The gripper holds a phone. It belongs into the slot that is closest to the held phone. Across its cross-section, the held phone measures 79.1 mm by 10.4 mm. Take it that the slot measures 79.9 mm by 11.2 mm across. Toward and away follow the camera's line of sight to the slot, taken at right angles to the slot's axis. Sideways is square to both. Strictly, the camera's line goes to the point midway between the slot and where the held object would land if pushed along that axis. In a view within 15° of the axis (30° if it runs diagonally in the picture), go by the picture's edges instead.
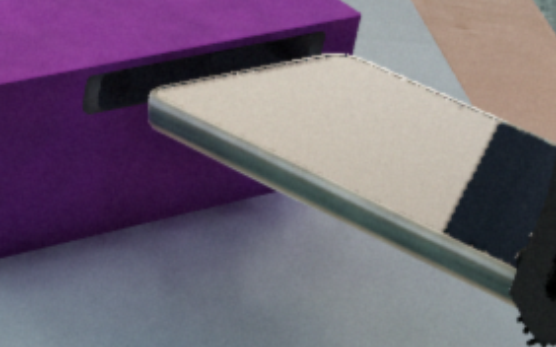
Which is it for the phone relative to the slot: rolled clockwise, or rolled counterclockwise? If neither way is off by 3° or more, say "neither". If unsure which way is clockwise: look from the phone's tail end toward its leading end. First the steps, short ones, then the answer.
Across its leading end, its midline runs from (240, 100) to (243, 68)
Matched to the slot, that would run from (240, 100) to (243, 68)
So it's rolled about 0°
=> neither
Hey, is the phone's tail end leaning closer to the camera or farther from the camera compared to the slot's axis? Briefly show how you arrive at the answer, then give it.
Leading end at (241, 84)
50 mm back along its center line: (359, 138)
If it were straight, that would be at (355, 163)
The difference has a component of 9.5 px closer to the camera
At about 2.17 px/mm, that's 9.5 / 2.17 = 4.4 mm
Its tail end leans asin(4.4 / 50) = 5° that way, so its leading end points farther from the camera
=> Closer
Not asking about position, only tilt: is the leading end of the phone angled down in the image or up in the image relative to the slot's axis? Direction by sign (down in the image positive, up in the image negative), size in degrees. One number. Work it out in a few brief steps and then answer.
Leading end at (241, 84)
50 mm back along its center line: (359, 138)
If it were straight, that would be at (355, 163)
The difference has a component of 22.1 px up in the image
At about 3.61 px/mm, that's 22.1 / 3.61 = 6.1 mm
Its tail end leans asin(6.1 / 50) = 7° that way, so its leading end points down in the image
=> 7
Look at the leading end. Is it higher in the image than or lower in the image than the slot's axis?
Higher
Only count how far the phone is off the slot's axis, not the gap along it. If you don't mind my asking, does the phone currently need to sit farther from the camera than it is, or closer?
closer
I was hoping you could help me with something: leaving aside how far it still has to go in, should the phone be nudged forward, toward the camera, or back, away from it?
forward
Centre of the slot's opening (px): (207, 71)
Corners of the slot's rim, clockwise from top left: (102, 75), (313, 34), (305, 68), (96, 111)
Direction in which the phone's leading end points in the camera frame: [-0.69, -0.29, 0.66]
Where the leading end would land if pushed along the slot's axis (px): (219, 69)
